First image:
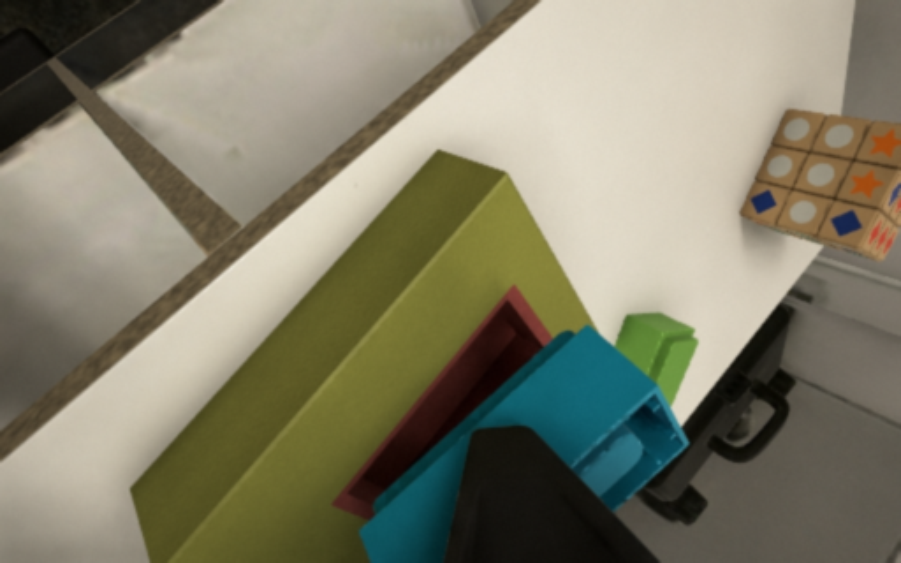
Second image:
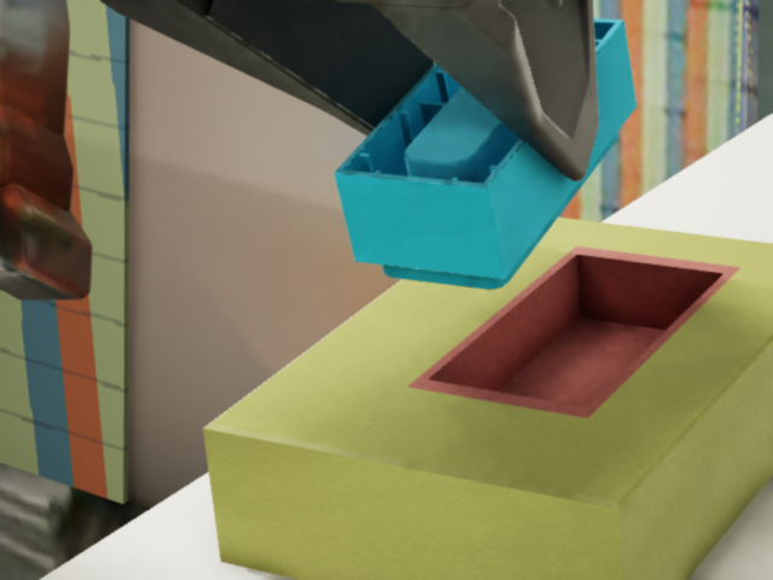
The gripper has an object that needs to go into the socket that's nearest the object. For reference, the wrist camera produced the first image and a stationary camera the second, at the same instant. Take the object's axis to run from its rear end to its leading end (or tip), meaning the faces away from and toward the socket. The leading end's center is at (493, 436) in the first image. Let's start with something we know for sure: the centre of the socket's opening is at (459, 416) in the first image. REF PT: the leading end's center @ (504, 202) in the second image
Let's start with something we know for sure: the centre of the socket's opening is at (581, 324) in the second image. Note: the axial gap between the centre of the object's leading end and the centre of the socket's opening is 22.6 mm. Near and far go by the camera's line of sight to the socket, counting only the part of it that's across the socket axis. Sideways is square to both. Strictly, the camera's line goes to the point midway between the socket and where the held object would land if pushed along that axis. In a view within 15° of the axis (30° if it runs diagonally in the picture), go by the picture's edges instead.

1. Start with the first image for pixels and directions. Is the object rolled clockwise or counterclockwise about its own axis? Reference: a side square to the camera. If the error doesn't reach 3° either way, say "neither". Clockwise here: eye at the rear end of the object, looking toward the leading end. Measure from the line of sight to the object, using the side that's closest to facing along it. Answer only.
Counterclockwise

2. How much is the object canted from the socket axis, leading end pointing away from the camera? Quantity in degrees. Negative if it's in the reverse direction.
0

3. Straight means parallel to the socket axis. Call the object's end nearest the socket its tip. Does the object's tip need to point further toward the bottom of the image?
Yes

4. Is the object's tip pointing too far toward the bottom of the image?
No

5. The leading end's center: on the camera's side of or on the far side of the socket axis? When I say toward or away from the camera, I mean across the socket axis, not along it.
Camera's side

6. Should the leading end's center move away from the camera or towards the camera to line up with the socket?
Away
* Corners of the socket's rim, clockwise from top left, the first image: (507, 299), (549, 354), (414, 523), (346, 493)
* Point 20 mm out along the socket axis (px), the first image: (507, 459)
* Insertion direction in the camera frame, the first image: [-0.61, -0.37, 0.70]
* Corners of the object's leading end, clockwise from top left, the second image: (507, 123), (624, 132), (502, 292), (377, 277)
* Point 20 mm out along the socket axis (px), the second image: (576, 228)
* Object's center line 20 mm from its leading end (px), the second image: (487, 113)
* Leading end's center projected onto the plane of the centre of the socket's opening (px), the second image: (512, 308)
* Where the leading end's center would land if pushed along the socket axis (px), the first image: (435, 386)
